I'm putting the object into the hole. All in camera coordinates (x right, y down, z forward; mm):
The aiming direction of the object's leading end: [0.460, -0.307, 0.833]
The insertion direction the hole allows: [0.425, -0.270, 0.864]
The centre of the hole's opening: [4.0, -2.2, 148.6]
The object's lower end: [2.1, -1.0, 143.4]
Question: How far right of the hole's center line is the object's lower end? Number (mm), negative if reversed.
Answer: 0.5

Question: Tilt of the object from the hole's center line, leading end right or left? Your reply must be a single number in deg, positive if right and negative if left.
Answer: 2

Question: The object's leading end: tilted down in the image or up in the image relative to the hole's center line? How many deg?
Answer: 3° up
